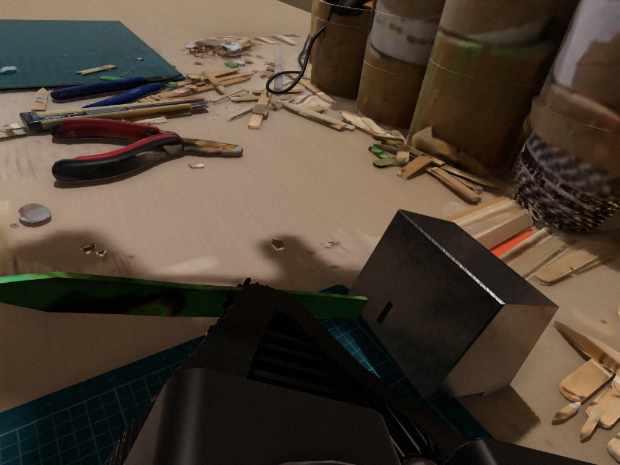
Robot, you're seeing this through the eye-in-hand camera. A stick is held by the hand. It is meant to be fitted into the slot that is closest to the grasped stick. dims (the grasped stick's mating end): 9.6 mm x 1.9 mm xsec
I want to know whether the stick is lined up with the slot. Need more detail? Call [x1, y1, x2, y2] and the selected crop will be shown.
[280, 190, 480, 390]
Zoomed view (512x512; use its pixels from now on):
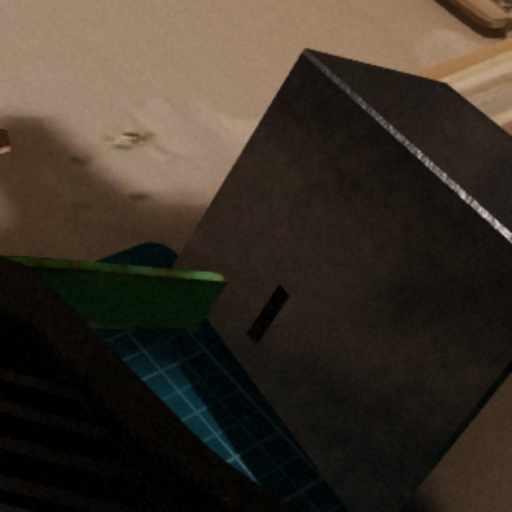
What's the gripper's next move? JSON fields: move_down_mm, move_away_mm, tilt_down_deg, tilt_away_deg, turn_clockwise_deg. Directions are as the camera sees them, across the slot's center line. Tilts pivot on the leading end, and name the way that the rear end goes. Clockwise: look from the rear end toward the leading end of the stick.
{"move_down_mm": 1.6, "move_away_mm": 4.3, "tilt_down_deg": 1, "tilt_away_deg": 5, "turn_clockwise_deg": 1}
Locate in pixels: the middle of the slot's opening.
(267, 315)
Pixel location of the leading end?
(210, 302)
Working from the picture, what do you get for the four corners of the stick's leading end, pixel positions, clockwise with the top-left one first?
(223, 273), (231, 281), (197, 332), (189, 323)
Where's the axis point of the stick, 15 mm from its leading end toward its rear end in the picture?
(135, 298)
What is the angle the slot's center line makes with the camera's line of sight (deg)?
43
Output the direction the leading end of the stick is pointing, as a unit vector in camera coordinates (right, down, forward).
[0.74, 0.15, 0.65]
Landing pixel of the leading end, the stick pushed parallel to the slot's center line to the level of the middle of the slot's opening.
(289, 305)
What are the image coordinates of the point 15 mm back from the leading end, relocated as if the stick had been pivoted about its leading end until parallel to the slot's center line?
(129, 300)
